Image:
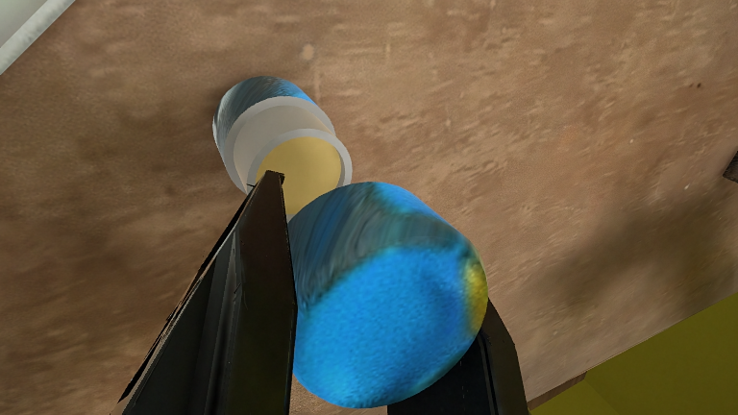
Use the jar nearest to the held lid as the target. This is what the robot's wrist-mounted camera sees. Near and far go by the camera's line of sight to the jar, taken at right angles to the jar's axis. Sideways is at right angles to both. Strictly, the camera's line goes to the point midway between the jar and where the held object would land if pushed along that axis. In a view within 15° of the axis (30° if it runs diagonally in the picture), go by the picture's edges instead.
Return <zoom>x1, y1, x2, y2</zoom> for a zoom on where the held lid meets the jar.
<zoom>130, 20, 520, 410</zoom>
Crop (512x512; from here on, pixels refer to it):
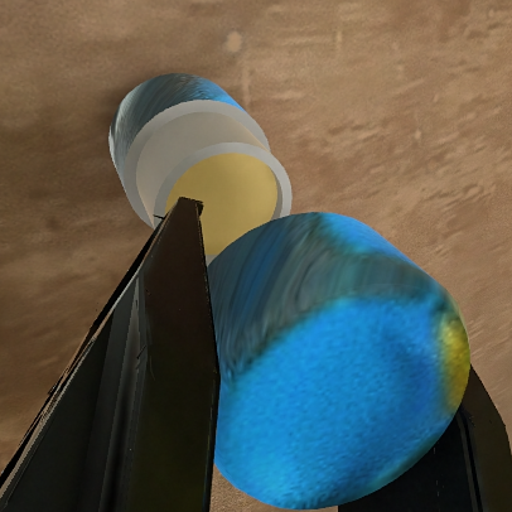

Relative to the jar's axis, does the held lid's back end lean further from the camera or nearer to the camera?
Nearer

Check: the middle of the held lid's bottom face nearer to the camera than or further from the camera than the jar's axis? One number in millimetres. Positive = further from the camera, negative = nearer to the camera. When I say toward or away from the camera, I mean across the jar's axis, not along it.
-0.4

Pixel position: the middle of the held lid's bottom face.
(298, 320)

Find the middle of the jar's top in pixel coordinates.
(226, 210)

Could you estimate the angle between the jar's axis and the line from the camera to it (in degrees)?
33°

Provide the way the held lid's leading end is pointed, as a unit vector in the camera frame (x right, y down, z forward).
[-0.37, -0.40, 0.84]

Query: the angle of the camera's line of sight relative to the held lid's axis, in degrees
38°

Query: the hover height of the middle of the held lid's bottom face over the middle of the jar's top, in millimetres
34.5 mm

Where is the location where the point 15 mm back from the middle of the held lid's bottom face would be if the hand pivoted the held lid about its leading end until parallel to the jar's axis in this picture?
(348, 395)

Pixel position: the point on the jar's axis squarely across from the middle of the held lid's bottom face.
(301, 320)

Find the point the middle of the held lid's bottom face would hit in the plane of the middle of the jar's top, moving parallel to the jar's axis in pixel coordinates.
(223, 209)
